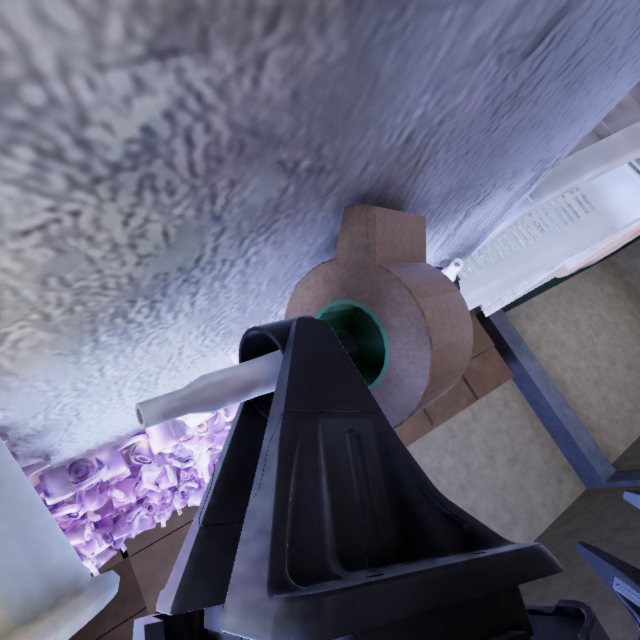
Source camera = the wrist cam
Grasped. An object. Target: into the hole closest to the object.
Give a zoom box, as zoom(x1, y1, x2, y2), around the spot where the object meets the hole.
zoom(80, 200, 440, 560)
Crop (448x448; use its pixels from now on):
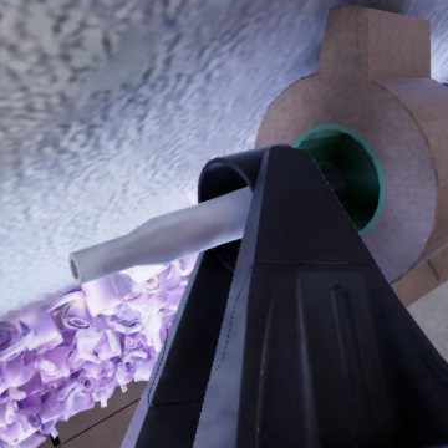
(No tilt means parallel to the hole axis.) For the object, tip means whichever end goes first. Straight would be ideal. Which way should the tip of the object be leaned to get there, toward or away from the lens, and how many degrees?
Away from the lens, 11.0°
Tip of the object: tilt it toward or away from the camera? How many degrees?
Away, 11.0°
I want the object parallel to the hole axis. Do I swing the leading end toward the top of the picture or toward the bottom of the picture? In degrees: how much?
1.0° down
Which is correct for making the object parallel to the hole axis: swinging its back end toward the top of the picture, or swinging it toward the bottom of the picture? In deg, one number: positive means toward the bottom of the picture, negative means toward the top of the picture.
-1.0
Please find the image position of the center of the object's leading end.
(328, 184)
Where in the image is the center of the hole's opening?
(331, 183)
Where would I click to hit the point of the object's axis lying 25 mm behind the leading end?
(261, 206)
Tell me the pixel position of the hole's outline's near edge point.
(376, 169)
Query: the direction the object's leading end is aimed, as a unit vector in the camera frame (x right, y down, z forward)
[0.74, -0.19, 0.64]
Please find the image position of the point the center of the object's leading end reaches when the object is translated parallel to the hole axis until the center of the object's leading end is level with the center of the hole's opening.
(331, 183)
